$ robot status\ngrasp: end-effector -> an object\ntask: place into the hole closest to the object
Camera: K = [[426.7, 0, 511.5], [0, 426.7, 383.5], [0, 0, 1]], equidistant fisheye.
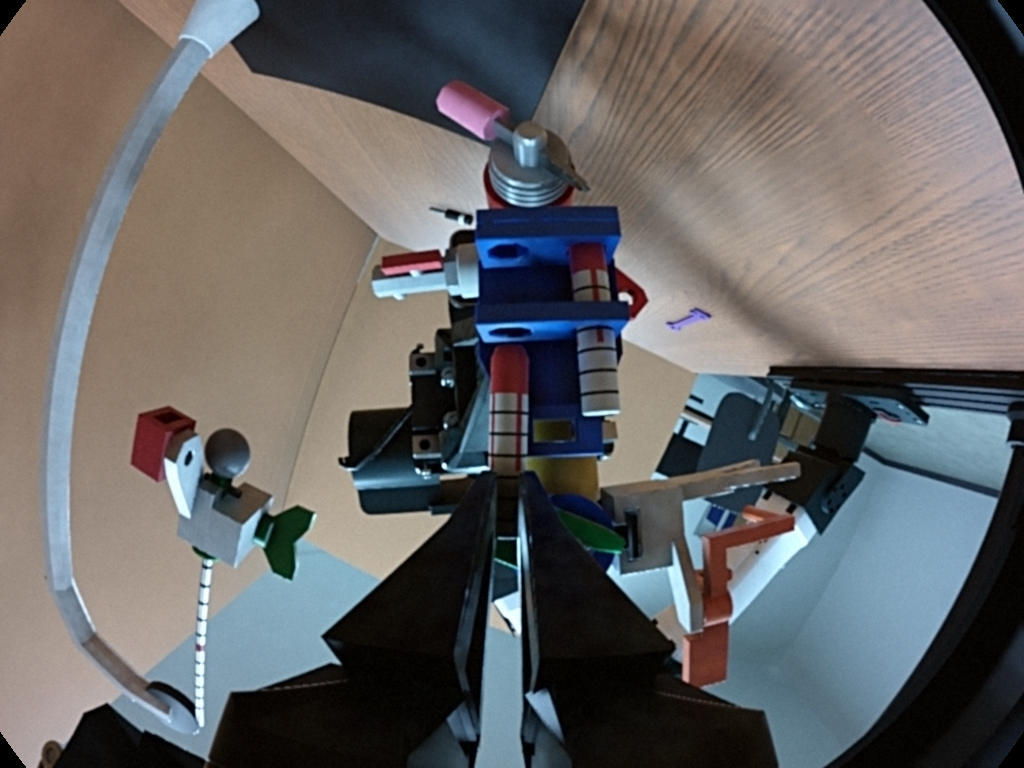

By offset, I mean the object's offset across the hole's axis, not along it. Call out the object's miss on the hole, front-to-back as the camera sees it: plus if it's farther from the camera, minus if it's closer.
+3.0 mm

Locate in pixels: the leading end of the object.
[510, 346]

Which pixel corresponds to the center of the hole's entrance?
[510, 332]

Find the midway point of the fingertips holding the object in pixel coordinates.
[508, 488]

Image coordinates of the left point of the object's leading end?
[494, 346]

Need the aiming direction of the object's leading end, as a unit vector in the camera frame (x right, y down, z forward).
[0.02, -0.99, 0.13]

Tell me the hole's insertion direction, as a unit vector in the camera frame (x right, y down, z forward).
[-0.04, -0.99, 0.12]

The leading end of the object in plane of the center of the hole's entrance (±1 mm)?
No

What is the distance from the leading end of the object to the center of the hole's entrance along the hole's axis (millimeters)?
2.9 mm

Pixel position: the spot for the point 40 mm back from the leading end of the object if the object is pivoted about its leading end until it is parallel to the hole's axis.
[517, 510]

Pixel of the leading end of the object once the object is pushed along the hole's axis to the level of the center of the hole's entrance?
[509, 335]
